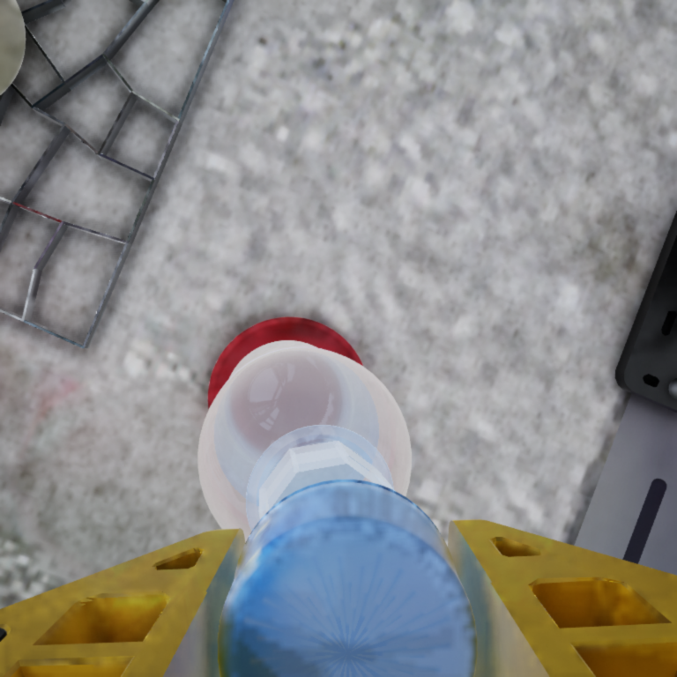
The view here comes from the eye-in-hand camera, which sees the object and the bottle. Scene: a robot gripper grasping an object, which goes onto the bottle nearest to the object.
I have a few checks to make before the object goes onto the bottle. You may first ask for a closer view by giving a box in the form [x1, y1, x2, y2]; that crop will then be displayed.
[180, 337, 520, 677]
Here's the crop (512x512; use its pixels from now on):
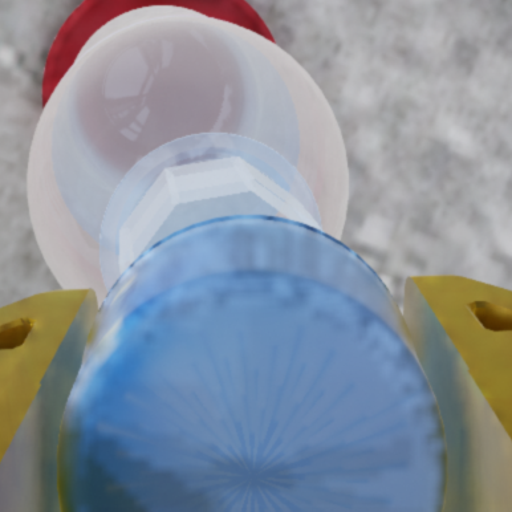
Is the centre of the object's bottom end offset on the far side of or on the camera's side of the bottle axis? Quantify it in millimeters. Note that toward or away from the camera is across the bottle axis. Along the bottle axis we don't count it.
Far side, 1.7 mm
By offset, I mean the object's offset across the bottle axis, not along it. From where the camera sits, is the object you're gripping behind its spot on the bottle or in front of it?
Behind
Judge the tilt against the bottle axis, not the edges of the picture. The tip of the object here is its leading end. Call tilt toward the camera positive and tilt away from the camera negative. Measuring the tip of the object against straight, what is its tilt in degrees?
-3°
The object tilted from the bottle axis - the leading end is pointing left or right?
Right
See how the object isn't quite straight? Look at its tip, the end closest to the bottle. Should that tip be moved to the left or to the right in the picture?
Left
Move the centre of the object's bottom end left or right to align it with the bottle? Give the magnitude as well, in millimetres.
Right, 0.7 mm
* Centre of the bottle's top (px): [226, 288]
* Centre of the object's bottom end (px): [249, 375]
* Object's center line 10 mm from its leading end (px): [250, 422]
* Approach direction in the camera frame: [-0.12, -0.01, 0.99]
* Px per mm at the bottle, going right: 8.3
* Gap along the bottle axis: 20.8 mm
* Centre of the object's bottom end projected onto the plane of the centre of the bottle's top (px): [226, 303]
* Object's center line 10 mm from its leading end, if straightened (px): [264, 423]
